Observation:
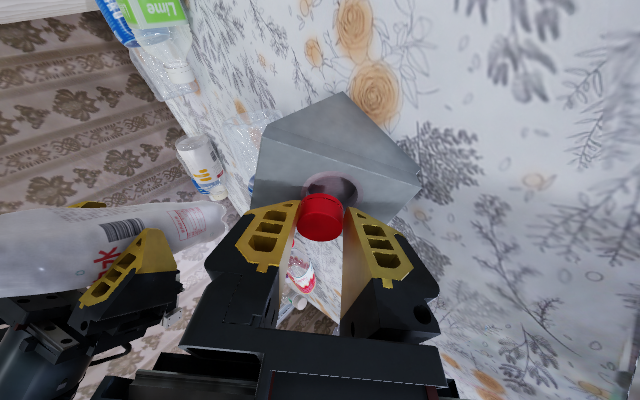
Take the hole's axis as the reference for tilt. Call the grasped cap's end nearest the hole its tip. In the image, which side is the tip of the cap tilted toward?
Right

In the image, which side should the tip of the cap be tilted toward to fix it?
Left

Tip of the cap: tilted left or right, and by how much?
Right by 3.3°

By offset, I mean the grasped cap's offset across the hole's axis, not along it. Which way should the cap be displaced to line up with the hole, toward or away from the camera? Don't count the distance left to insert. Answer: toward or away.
toward

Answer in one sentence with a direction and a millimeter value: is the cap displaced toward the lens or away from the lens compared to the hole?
It is displaced 6 mm away from the lens.

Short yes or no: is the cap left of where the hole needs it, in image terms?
Yes
